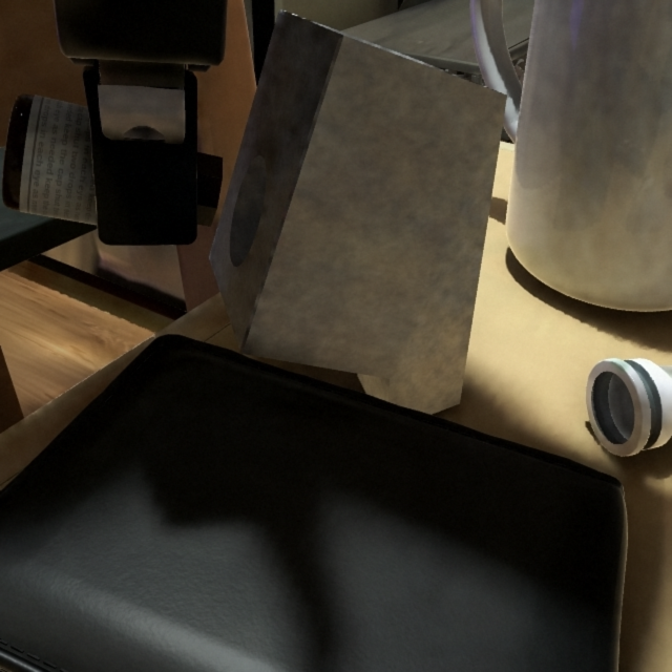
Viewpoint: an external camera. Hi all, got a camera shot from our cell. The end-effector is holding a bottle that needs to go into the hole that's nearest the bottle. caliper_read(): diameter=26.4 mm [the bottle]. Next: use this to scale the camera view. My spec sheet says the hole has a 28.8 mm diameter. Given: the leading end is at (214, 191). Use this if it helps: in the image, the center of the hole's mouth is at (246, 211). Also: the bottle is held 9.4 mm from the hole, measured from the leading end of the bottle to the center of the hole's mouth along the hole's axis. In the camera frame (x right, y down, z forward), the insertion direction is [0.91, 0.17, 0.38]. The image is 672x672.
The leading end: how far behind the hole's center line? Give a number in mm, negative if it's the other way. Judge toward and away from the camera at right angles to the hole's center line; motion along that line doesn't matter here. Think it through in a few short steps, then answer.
Leading end at (214, 191), hole at (246, 211)
Gap along the axis ≈ 9.4 mm
Pushed straight in, it lands at (250, 200)
Its miss has a component of 1.6 px toward the viewer
Scale that way ≈ 0.96 px/mm
Offset = 1.6 / 0.96 = 1.7 mm
So: -1.7

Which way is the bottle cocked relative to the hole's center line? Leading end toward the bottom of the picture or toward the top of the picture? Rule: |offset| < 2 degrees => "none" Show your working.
Leading end at (214, 191)
30 mm back along its center line: (88, 166)
If it were straight, that would be at (89, 159)
The difference has a component of 6.5 px toward the bottom of the picture
At about 4.34 px/mm, that's 6.5 / 4.34 = 1.5 mm
Its back end leans asin(1.5 / 30) = 3° that way, so its leading end points toward the top of the picture
So: up

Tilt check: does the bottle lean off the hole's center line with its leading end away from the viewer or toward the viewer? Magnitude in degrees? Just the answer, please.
1 degree toward
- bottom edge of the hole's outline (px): (234, 266)
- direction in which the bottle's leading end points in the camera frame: [0.93, 0.13, 0.35]
